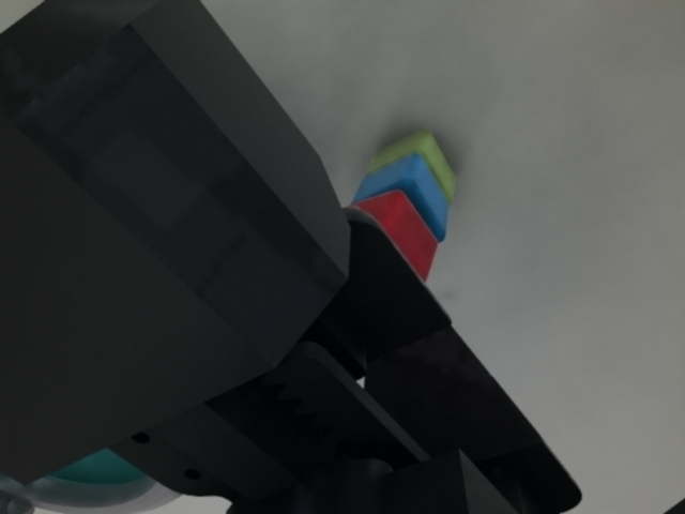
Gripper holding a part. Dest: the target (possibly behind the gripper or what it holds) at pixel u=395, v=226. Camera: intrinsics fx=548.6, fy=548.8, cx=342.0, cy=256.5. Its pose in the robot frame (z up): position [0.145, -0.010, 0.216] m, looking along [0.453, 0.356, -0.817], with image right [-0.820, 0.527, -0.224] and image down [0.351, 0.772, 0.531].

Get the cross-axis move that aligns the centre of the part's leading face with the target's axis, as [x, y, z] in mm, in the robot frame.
[2.1, 5.5, 0.0]
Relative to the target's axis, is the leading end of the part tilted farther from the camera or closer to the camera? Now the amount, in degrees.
Closer, 16.2°
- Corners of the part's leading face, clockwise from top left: [336, 206], [402, 185], [441, 242], [376, 257]
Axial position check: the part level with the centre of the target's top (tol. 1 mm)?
No
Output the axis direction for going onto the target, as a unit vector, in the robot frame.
[0.00, 0.00, -1.00]
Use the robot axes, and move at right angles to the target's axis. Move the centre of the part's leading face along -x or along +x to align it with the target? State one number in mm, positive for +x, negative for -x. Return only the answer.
2.1
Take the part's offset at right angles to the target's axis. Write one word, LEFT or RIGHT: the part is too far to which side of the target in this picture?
LEFT
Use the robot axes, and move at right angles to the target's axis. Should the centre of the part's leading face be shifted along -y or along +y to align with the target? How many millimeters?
+y, 5.5 mm
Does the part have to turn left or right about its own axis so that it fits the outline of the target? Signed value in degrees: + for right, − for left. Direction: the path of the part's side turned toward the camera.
-0.5
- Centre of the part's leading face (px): [388, 224]
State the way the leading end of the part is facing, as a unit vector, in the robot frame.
[-0.25, -0.15, -0.96]
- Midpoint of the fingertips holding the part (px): [376, 251]
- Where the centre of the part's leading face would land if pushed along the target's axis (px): [392, 210]
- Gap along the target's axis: 9.4 mm
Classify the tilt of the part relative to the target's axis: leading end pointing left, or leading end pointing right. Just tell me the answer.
Right
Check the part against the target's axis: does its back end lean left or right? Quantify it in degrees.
Left, 3.9°
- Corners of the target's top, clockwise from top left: [346, 210], [409, 180], [445, 242], [383, 267]
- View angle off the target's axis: 30.3°
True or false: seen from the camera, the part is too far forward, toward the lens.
True
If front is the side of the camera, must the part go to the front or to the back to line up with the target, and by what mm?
To the back, 5.4 mm.
